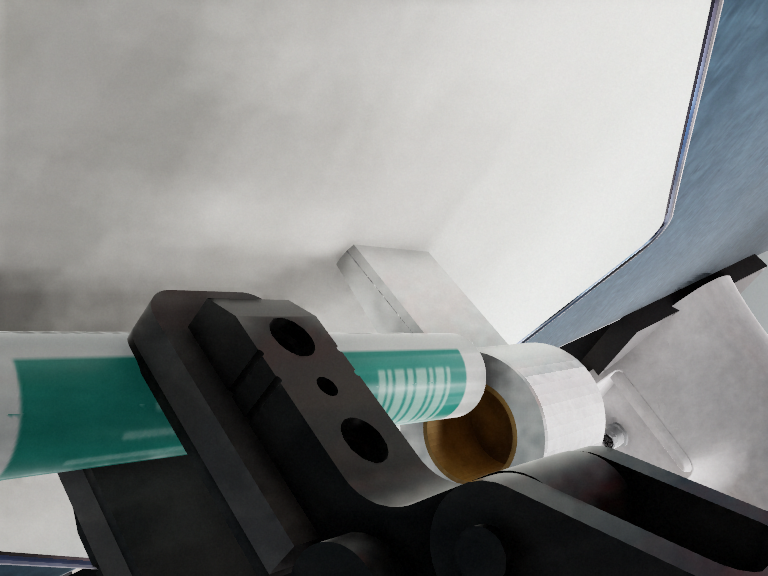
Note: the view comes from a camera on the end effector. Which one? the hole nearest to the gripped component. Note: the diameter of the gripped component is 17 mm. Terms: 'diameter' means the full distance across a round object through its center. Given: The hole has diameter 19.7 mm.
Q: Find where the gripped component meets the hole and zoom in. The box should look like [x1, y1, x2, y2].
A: [260, 180, 650, 570]
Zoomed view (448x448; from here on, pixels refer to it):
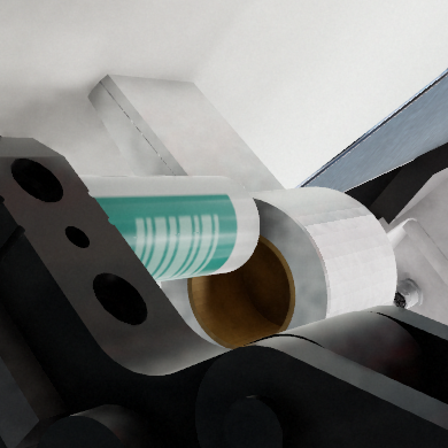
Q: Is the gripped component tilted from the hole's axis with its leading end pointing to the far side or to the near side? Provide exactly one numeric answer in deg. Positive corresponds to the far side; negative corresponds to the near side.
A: -3
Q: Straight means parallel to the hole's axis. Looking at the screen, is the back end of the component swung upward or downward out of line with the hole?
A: upward
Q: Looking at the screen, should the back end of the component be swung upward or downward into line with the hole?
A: downward
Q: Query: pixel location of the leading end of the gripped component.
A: [219, 224]
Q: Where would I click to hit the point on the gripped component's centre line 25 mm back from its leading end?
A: [130, 230]
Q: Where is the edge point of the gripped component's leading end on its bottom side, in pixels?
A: [228, 272]
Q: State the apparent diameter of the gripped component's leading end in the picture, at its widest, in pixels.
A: 97 px
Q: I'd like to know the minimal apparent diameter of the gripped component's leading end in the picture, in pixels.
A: 80 px
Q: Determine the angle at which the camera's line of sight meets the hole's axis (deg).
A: 30 degrees
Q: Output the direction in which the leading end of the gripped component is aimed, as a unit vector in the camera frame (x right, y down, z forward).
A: [0.62, 0.05, 0.79]
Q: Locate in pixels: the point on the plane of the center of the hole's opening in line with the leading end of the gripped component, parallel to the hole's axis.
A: [229, 222]
